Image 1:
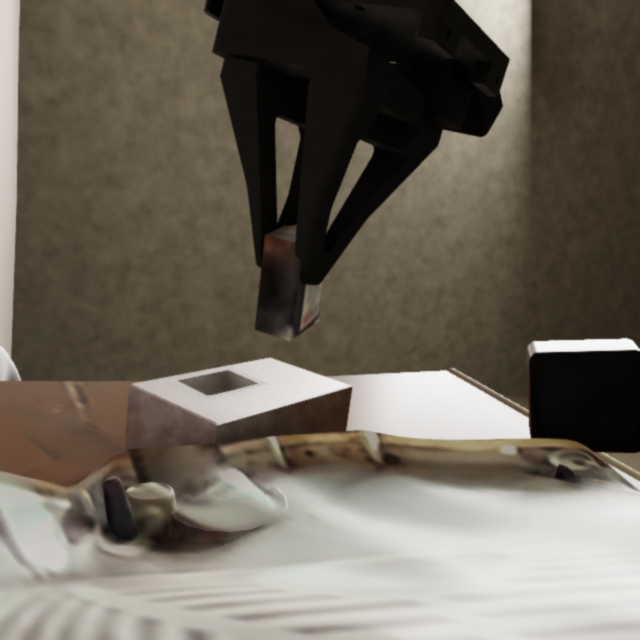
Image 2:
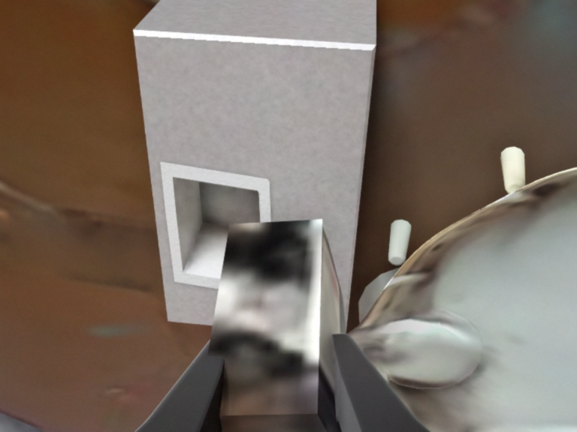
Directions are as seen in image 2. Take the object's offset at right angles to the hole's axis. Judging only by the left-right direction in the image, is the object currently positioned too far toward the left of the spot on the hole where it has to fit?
No
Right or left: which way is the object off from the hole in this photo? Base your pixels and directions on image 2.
It's off to the right.
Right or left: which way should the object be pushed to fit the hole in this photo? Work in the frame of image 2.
It should be pushed to the left.
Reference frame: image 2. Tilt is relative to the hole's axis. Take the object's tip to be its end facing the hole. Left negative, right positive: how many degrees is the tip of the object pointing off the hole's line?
-6.6°
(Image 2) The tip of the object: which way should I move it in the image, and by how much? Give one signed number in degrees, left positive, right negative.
-6.6°
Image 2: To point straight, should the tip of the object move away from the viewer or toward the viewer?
away
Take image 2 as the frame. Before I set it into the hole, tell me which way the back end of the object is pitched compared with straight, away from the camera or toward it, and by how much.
Away from the camera by 9.7°
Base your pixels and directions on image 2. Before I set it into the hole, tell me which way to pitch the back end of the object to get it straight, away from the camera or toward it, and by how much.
Toward the camera by 9.7°
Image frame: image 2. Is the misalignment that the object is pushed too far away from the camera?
No
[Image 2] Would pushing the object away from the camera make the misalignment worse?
No
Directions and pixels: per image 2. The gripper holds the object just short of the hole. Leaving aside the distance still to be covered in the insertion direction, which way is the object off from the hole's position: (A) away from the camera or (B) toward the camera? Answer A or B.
B
